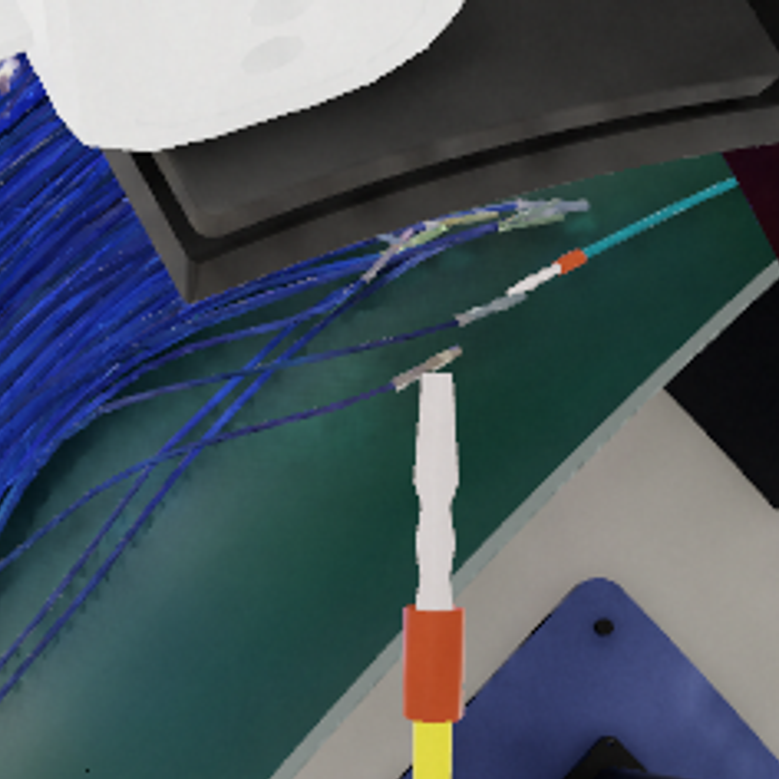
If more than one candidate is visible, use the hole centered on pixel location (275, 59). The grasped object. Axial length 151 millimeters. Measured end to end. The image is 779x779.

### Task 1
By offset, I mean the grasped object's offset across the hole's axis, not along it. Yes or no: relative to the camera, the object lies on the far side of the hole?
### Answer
Yes
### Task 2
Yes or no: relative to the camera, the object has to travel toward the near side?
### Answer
Yes
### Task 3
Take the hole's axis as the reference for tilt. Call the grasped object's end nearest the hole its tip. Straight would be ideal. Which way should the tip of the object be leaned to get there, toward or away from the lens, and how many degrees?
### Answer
Away from the lens, 5°
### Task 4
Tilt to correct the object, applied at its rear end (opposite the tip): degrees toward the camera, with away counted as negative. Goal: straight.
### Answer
5°
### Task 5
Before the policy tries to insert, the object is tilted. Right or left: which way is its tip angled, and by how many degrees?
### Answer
Right, 26 degrees
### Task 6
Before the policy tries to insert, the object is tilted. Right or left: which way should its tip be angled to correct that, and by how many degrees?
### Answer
Left, 26 degrees
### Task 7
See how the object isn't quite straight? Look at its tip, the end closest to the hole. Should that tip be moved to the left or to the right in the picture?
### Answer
Left
